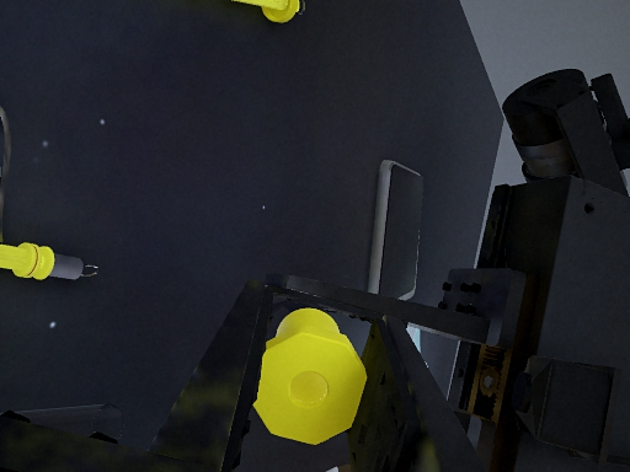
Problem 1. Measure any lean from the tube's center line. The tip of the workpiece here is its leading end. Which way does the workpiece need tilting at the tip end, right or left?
Left

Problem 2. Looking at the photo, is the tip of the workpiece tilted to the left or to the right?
To the right.

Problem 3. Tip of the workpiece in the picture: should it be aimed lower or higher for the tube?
lower

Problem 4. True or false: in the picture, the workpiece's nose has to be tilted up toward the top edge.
False

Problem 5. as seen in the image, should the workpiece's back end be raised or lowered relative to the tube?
it should be raised.

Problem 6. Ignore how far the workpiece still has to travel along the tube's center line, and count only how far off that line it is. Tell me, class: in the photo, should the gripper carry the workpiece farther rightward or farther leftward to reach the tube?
It should carry it farther leftward.
